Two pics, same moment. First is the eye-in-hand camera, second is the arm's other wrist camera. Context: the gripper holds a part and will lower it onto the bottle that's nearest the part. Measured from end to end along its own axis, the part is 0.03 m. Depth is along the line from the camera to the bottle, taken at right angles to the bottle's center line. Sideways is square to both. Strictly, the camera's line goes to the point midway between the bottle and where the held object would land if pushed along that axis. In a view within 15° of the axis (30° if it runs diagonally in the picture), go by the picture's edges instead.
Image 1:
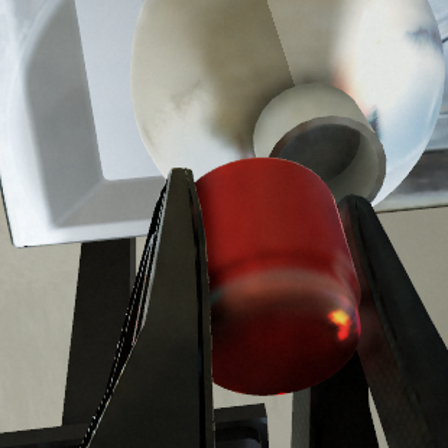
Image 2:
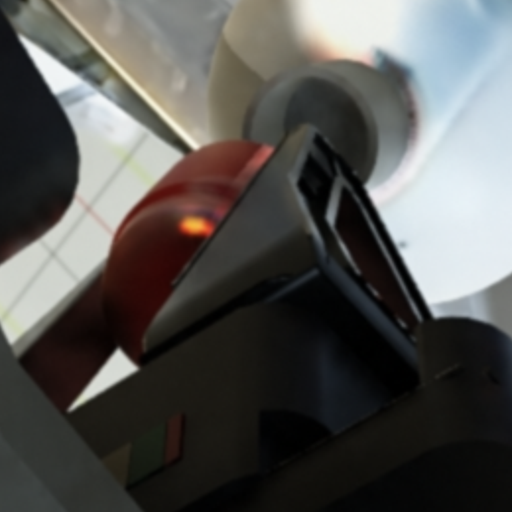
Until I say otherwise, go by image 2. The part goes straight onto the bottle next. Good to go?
Not yet. Tilt the part's back end 11° up in the image and 5° away from the camera, pivoting on its leading end. Shift the part 9 mm up in the image and 12 mm toward the camera. Then slide it straight on.
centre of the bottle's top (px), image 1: [325, 173]
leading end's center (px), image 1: [253, 216]
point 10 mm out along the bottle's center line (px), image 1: [337, 199]
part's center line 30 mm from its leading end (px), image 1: [278, 353]
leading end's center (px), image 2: [244, 227]
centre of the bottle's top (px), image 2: [308, 139]
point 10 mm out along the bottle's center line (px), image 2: [284, 147]
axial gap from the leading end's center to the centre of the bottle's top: 8 mm
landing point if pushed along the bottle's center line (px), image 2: [265, 218]
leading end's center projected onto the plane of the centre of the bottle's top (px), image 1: [248, 194]
